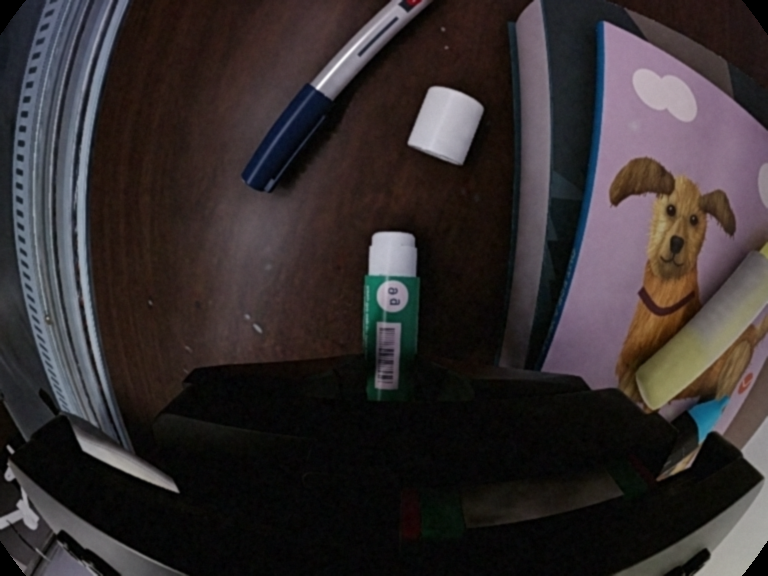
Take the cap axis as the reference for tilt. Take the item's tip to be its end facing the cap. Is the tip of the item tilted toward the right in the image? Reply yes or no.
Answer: no
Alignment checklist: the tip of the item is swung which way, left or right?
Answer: left
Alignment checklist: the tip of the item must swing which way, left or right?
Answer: right
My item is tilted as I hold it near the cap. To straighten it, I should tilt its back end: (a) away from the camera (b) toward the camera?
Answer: a
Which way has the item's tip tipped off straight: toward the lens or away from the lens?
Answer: Away from the lens, by 21°.
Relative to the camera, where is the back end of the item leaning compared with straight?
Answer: Toward the camera
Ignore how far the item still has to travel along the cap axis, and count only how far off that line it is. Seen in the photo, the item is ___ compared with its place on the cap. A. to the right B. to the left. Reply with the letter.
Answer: B
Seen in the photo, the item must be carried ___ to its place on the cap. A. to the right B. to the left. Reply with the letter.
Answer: A
